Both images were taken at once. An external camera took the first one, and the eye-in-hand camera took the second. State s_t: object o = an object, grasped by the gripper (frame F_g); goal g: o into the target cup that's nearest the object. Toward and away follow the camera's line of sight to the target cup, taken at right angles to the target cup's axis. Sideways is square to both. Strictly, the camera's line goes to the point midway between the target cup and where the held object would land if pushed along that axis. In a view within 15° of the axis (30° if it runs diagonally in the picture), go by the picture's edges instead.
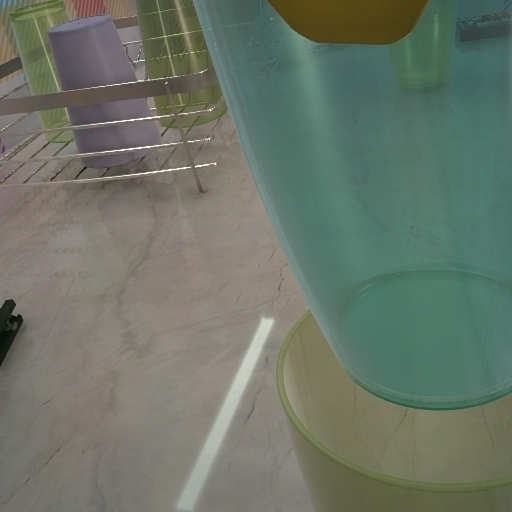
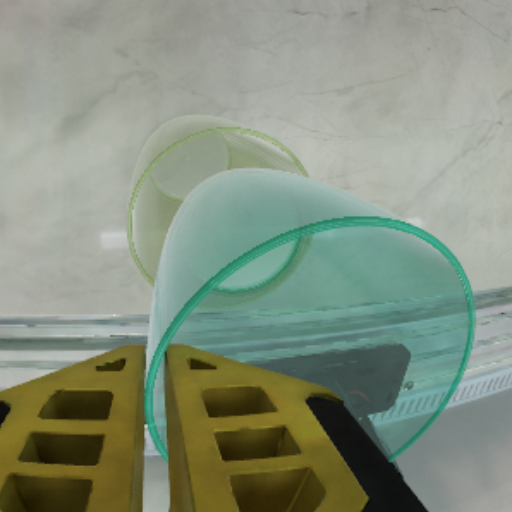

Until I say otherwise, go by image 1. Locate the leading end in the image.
[434, 335]
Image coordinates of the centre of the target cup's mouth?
[427, 355]
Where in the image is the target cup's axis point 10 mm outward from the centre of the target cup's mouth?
[426, 325]
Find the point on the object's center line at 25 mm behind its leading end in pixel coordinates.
[427, 257]
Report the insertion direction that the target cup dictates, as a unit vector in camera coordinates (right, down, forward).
[0.18, 0.84, 0.51]
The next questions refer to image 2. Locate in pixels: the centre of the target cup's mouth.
[225, 226]
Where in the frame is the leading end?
[238, 232]
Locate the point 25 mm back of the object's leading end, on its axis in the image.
[252, 256]
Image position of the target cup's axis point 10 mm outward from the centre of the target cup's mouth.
[231, 235]
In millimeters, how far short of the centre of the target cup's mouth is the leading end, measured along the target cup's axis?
2.9 mm
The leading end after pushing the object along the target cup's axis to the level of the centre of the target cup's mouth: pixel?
[236, 229]
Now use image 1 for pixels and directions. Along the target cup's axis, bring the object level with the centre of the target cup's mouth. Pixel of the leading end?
[435, 343]
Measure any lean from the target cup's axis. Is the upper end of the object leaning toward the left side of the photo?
Yes
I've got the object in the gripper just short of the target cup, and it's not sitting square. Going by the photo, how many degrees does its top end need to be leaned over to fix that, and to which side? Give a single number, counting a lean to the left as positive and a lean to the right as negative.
-3°
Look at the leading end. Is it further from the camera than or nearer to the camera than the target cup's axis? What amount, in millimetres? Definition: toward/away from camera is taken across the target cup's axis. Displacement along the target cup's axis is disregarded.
4.5 mm further
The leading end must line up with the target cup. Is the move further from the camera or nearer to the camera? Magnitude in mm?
4.5 mm nearer
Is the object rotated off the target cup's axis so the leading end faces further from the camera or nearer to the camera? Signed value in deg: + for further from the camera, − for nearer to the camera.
2
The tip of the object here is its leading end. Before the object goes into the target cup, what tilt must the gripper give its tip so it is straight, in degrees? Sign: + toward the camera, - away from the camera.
+2°
